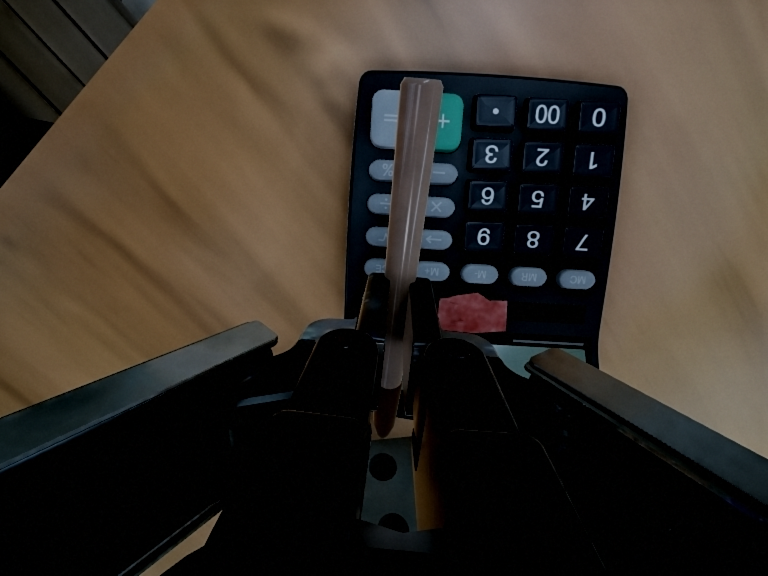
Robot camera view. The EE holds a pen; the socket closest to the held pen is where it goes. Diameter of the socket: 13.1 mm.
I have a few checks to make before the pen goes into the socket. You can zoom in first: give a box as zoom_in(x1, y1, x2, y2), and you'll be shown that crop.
zoom_in(290, 360, 450, 520)
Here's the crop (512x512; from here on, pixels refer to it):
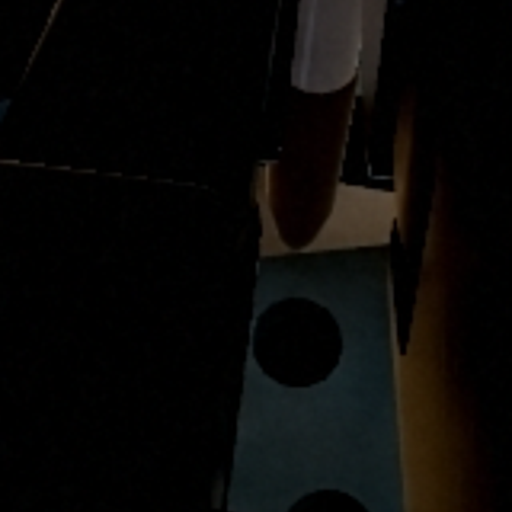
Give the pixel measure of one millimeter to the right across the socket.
7.0
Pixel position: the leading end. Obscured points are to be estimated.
(295, 244)
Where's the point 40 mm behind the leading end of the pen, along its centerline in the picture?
(320, 24)
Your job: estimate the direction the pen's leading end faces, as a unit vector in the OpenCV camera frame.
[-0.07, 0.85, 0.52]
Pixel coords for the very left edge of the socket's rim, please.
(251, 333)
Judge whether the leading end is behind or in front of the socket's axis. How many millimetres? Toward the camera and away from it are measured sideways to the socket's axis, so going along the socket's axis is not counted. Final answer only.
0 mm
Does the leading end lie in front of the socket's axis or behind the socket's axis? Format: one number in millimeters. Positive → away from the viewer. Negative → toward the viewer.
0
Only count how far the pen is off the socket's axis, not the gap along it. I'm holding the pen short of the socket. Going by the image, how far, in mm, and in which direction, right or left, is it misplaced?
2 mm, left
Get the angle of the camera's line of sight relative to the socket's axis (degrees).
30°
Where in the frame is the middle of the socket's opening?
(297, 340)
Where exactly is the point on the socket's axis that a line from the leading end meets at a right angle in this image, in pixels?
(309, 246)
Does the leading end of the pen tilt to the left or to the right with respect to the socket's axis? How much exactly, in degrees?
0°
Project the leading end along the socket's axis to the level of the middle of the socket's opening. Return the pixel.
(284, 338)
